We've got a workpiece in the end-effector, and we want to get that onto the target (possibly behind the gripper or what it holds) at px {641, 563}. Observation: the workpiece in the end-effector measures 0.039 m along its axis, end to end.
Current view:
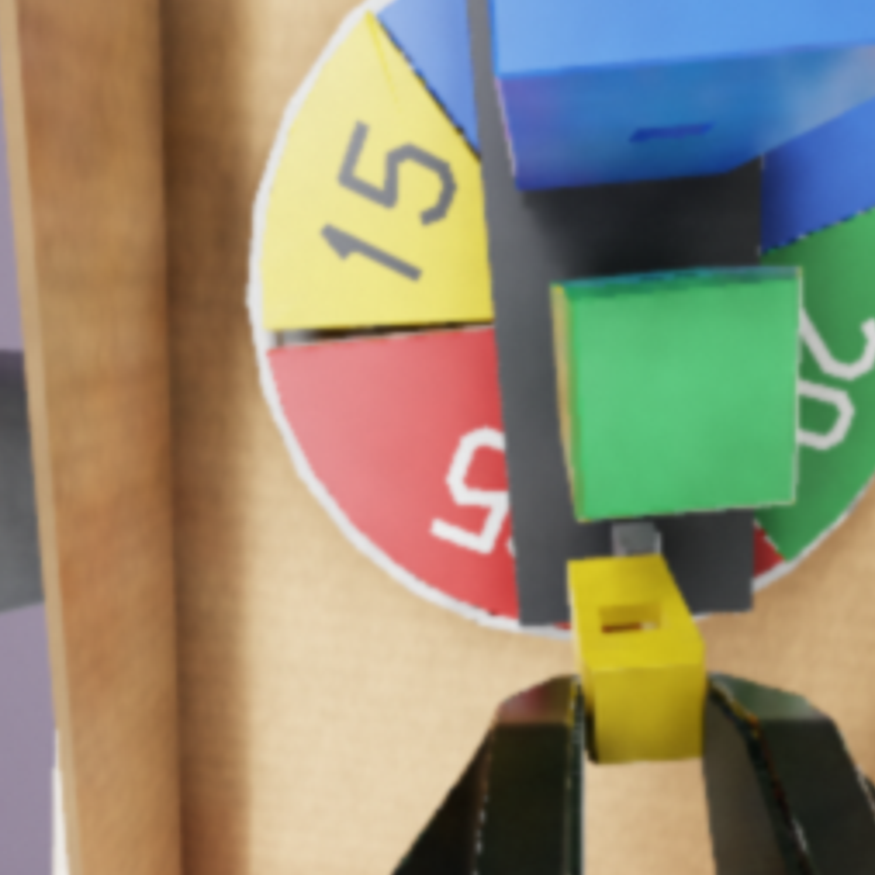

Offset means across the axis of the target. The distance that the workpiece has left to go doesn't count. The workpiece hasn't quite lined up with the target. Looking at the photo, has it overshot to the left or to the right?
It has overshot to the left.
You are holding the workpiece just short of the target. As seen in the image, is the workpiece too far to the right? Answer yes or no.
No
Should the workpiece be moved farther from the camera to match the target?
No
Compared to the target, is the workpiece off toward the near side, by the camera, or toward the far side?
Toward the far side, 4 mm.
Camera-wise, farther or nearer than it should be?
Farther
